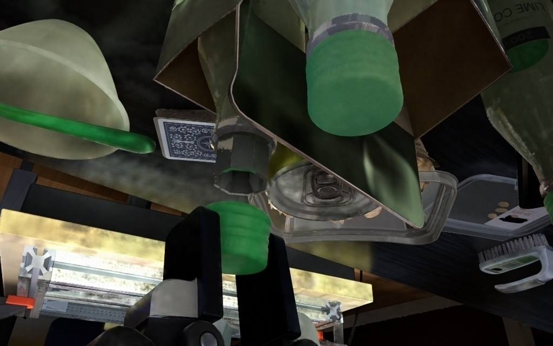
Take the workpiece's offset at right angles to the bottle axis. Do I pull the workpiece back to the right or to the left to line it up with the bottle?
right

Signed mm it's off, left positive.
0.8 mm

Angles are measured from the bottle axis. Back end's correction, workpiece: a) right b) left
a

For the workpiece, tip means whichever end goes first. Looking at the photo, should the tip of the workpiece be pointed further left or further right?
It should be pointed further left.

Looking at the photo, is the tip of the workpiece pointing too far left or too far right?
It's pointing too far right.

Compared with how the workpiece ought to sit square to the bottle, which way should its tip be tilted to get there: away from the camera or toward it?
Away from the camera

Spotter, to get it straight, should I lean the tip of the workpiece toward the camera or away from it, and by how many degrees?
Away from the camera, 2°

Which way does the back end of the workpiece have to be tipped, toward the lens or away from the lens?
Toward the lens

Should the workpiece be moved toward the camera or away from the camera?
toward the camera
